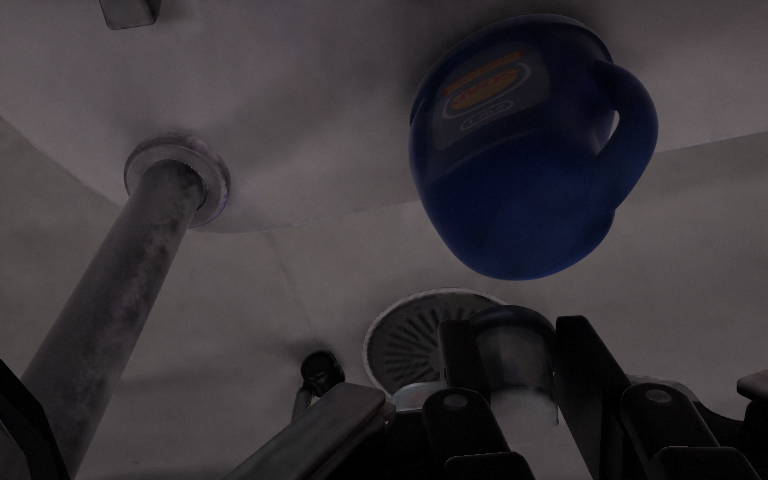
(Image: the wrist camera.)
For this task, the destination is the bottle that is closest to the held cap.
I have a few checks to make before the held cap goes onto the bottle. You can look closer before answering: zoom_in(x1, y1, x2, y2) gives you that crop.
zoom_in(370, 120, 700, 450)
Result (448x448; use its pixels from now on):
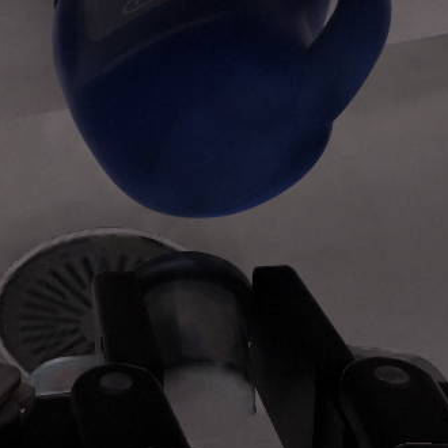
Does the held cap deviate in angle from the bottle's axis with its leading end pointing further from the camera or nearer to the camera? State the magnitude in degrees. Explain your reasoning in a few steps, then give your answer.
Leading end at [182, 305]
20 mm back along its center line: [194, 386]
If it were straight, that would be at [192, 389]
The difference has a component of 3.0 px nearer to the camera
At about 4.06 px/mm, that's 3.0 / 4.06 = 0.7 mm
Its tail end leans asin(0.7 / 20) = 2° that way, so its leading end points further from the camera
Answer: further, 2°
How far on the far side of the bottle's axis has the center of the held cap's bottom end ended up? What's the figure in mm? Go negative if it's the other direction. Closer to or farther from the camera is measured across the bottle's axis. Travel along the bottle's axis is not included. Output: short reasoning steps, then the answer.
Leading end at [182, 305], bottle at [216, 165]
Gap along the axis ≈ 22.8 mm
Pushed straight on, it lands at [173, 225]
Its miss has a component of 53.8 px further from the camera
Scale that way ≈ 3.98 px/mm
Offset = 53.8 / 3.98 = 13.5 mm
Answer: +13.5
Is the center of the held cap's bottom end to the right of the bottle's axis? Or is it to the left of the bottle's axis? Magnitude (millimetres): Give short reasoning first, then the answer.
Leading end at [182, 305], bottle at [216, 165]
Gap along the axis ≈ 22.8 mm
Pushed straight on, it lands at [173, 225]
Its miss has a component of 50.8 px to the left
Scale that way ≈ 5.13 px/mm
Offset = 50.8 / 5.13 = 9.9 mm
Answer: left, 9.9 mm
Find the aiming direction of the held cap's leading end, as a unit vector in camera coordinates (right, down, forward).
[0.05, -0.55, 0.83]
